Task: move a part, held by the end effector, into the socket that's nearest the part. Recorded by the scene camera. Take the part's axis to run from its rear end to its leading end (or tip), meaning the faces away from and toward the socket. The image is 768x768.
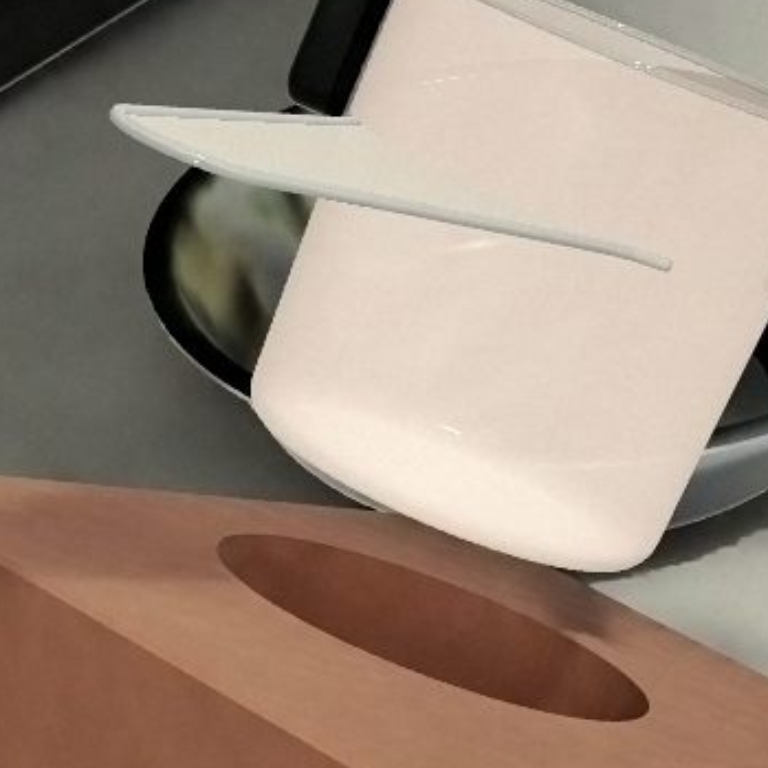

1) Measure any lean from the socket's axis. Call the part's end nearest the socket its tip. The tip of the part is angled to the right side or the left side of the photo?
It is angled to the left side.

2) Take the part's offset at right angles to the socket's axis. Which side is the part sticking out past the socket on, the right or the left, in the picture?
left

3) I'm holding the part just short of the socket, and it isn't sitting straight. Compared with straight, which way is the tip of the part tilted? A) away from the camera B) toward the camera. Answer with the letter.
A

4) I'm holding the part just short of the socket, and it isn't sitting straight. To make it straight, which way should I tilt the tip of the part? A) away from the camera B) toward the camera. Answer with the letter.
B
